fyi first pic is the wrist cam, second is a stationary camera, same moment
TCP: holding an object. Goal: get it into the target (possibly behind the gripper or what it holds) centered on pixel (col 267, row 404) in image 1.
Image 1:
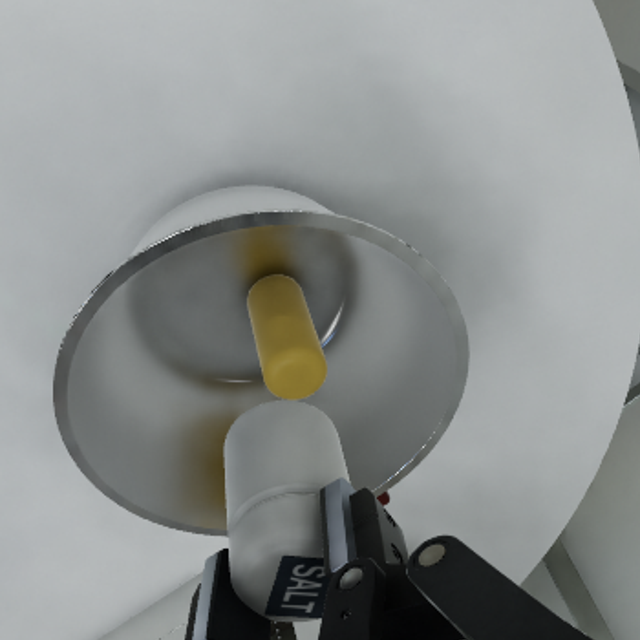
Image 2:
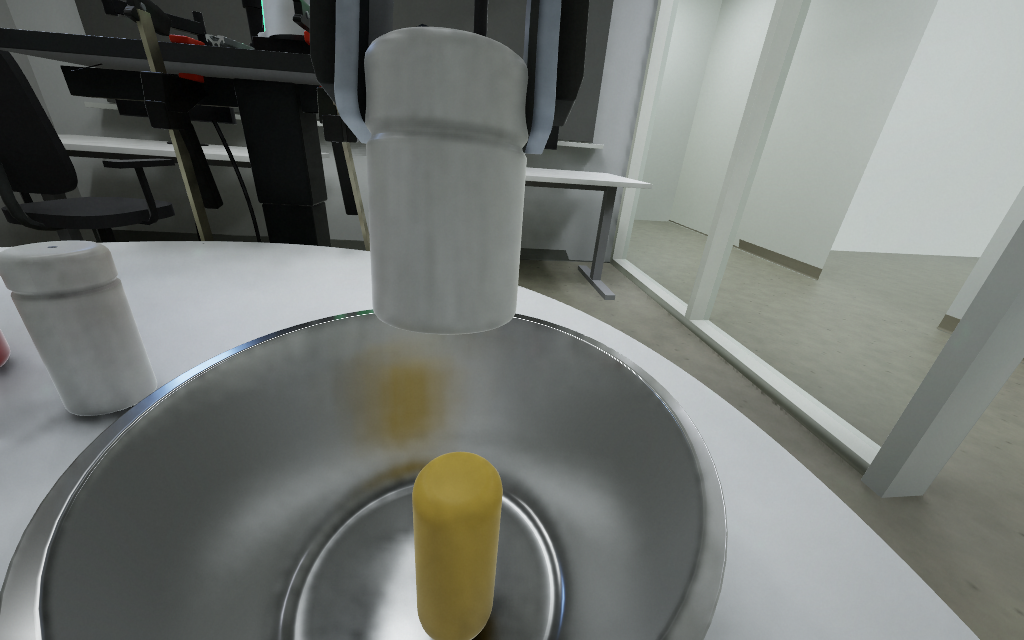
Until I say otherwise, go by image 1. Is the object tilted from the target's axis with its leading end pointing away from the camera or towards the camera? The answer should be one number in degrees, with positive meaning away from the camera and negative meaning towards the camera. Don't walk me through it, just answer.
6.9
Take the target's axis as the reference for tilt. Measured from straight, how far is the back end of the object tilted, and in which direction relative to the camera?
6.9°, toward the camera
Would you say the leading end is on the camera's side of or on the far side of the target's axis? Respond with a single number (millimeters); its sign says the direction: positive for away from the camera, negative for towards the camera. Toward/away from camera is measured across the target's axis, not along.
-7
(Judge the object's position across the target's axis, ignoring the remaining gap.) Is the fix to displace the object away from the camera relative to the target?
Yes
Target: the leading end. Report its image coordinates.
[281, 443]
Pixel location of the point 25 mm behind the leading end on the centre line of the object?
[288, 496]
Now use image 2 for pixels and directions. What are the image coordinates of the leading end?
[446, 315]
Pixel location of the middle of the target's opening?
[428, 408]
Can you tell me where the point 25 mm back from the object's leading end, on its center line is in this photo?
[447, 218]
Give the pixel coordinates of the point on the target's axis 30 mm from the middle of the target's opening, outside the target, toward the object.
[426, 310]
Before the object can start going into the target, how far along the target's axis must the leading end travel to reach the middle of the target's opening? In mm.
27 mm
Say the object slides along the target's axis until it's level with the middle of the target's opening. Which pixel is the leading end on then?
[446, 397]
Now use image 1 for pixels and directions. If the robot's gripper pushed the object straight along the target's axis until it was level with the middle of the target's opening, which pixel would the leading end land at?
[268, 389]
